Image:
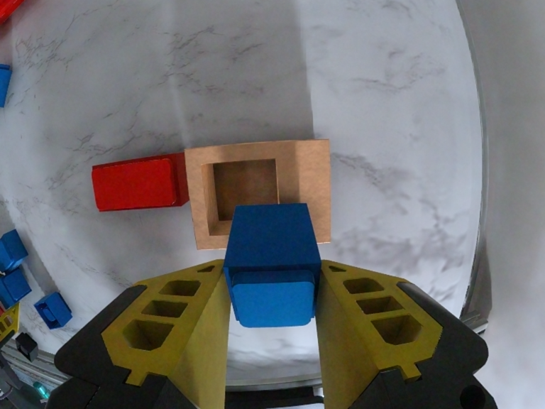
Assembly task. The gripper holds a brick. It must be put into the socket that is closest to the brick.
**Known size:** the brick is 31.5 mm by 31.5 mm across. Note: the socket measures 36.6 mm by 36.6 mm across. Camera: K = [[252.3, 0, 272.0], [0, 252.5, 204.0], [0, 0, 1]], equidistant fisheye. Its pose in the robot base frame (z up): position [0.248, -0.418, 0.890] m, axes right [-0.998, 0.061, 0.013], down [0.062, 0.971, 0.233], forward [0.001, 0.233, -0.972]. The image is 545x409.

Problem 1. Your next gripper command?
Swing the brick's rear end 3° left and 16° toward the camera, pivoting on its leading end. Shift the brick 17.5 mm left and 12.0 mm toward the camera. Then push it straight in.
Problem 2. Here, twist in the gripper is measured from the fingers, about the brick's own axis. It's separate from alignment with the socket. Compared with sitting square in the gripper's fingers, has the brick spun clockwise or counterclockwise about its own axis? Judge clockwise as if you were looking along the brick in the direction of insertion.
Counterclockwise
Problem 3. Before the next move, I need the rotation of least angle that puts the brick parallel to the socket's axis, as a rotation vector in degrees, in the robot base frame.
[17, -1, 0]
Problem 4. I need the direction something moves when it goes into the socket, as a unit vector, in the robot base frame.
[0.00, 0.00, -1.00]
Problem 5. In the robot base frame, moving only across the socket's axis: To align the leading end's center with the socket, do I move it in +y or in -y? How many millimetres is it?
15.8 mm -y
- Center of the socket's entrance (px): (241, 198)
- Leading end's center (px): (272, 232)
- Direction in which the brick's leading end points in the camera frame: [-0.01, -0.50, 0.86]
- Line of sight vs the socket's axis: 14°
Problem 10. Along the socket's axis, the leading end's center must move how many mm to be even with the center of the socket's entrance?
Unclear from nearly end-on: about 0 to 12 mm. A side view would settle it.
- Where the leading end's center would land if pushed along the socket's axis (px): (272, 228)
